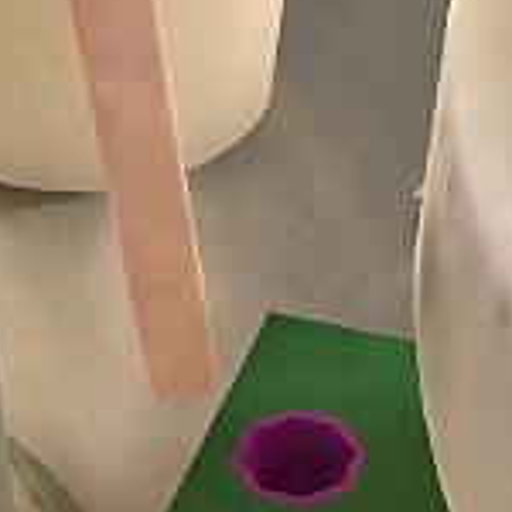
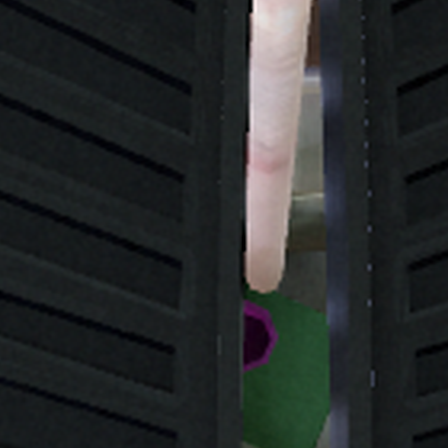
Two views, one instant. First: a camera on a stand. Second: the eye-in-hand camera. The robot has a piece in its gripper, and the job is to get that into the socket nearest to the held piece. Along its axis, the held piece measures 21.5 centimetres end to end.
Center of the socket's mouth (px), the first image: [298, 456]
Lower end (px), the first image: [183, 381]
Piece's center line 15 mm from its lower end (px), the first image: [156, 236]
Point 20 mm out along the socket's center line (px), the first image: [293, 270]
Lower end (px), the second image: [263, 275]
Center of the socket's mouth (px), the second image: [242, 335]
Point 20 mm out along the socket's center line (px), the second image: [240, 330]
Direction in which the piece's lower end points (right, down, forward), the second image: [0.04, 0.31, 0.95]
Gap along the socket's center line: 0.0063 m
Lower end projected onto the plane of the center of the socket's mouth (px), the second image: [263, 277]
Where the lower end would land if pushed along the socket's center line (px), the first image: [188, 436]
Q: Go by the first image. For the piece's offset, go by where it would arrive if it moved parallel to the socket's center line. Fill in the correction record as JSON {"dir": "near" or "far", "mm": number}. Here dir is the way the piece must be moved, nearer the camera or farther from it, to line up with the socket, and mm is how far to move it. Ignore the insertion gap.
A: {"dir": "near", "mm": 3.2}
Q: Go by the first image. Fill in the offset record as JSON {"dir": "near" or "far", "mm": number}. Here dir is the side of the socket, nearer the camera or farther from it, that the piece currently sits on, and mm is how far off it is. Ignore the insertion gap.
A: {"dir": "far", "mm": 3.2}
